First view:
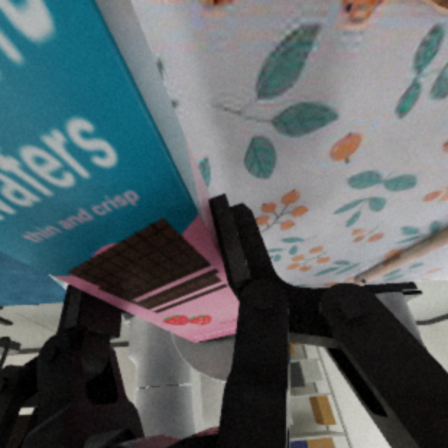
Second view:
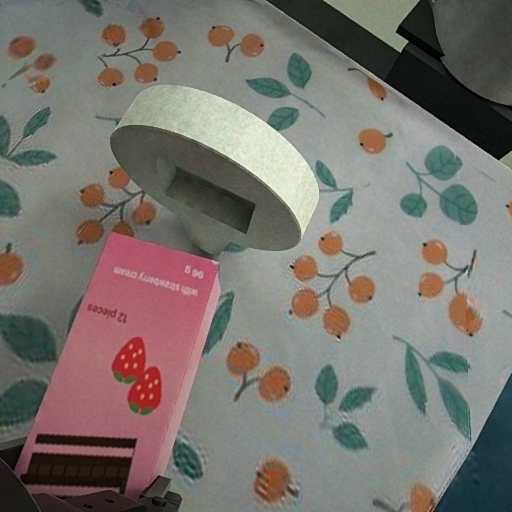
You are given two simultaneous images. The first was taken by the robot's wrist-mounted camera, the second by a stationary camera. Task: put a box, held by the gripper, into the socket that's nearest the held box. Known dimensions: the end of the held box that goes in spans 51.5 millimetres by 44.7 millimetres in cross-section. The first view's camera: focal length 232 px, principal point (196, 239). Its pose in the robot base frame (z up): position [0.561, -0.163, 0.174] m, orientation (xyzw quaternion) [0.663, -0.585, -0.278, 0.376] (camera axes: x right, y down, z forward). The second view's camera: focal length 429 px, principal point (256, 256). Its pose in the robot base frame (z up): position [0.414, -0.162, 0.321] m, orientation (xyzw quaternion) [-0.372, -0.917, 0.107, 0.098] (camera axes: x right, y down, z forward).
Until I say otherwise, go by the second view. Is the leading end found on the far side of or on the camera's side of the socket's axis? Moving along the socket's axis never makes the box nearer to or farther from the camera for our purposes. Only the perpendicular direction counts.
Camera's side
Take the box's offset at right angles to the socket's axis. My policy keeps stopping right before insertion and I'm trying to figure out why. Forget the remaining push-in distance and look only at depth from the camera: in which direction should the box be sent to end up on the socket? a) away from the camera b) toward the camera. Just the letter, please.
a
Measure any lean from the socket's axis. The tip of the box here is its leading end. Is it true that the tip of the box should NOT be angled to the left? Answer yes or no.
yes
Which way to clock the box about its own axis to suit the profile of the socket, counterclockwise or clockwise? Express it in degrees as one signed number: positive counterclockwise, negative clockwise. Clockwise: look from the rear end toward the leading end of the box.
-5
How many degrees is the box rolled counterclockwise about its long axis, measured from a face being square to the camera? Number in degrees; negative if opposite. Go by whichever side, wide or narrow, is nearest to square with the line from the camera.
13
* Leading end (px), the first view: (221, 305)
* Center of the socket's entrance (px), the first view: (226, 312)
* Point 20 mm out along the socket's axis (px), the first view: (224, 305)
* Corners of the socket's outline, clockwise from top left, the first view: (196, 292), (250, 285), (261, 336), (199, 342)
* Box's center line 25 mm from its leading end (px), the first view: (212, 295)
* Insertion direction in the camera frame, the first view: [0.19, 0.54, 0.82]
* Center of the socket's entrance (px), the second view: (204, 198)
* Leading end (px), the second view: (171, 258)
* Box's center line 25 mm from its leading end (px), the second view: (154, 307)
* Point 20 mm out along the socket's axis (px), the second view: (187, 230)
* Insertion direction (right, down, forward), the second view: [0.42, -0.86, 0.29]
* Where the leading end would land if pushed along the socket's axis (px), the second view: (206, 195)
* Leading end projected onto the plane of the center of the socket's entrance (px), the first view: (225, 318)
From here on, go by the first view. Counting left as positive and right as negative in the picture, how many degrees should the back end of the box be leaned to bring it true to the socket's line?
-9°
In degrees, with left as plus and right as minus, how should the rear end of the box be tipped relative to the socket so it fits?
-9°
